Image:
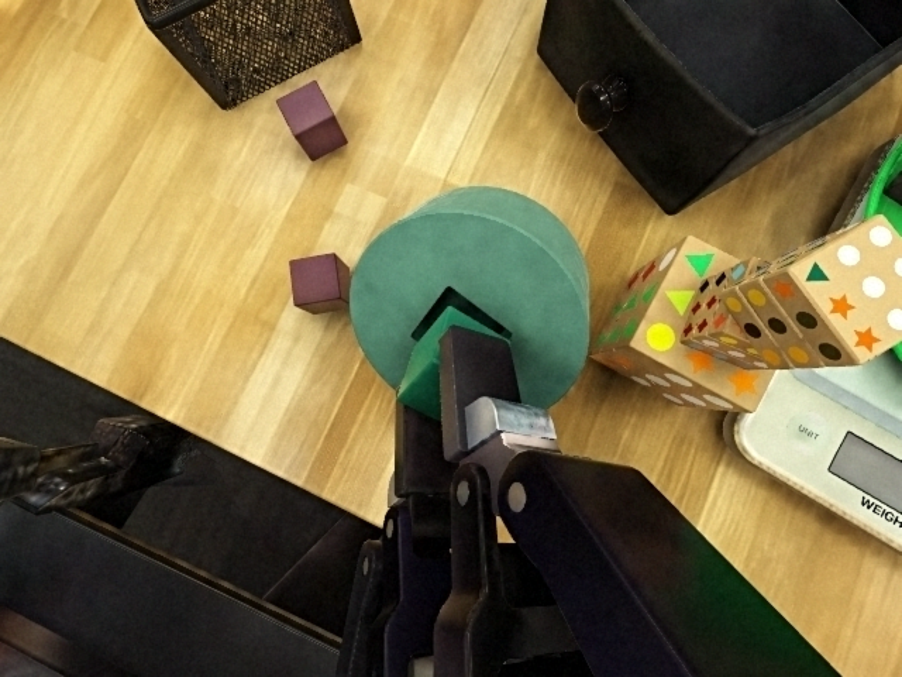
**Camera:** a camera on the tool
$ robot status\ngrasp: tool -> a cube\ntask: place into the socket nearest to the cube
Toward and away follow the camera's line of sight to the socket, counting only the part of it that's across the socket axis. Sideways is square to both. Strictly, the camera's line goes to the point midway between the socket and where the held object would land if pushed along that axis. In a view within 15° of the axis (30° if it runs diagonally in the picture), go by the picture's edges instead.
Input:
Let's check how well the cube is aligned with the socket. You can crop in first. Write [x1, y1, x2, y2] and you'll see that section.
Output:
[360, 200, 570, 410]
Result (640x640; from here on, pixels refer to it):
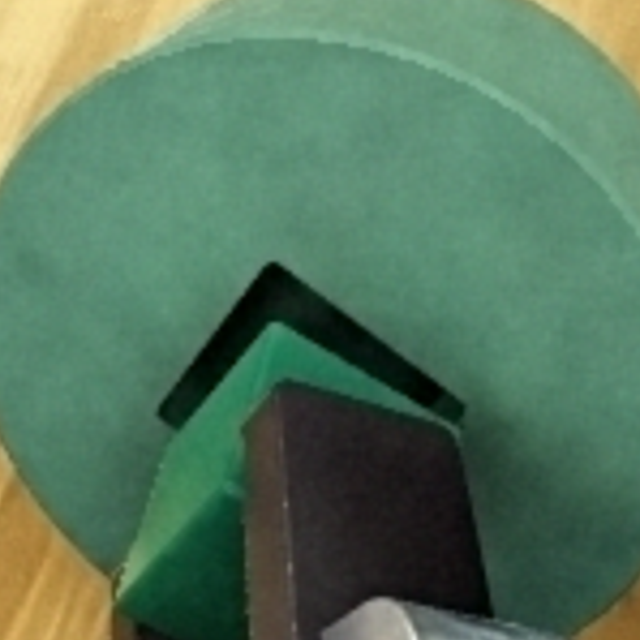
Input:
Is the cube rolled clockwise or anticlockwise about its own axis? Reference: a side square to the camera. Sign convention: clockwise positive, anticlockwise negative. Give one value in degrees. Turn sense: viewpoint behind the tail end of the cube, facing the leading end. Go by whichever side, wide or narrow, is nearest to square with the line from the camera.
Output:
23.6
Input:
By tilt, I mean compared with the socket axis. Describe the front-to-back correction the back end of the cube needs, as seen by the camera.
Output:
Leaning toward the camera
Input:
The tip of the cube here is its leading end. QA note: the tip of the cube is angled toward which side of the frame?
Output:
Left
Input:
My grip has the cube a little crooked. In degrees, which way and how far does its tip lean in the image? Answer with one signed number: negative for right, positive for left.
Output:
10.2°
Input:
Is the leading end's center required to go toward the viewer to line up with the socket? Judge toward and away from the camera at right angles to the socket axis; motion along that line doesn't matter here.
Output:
No
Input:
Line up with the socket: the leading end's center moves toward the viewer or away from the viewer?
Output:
Away
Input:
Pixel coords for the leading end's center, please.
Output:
[310, 435]
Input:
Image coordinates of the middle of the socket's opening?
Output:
[303, 411]
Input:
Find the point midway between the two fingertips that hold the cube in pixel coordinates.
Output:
[280, 512]
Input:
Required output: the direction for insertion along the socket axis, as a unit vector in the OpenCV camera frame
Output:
[0.29, -0.53, 0.80]
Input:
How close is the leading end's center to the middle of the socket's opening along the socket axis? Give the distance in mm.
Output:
7 mm
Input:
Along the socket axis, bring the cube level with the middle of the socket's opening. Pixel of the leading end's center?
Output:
[327, 402]
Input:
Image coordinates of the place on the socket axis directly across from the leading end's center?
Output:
[286, 444]
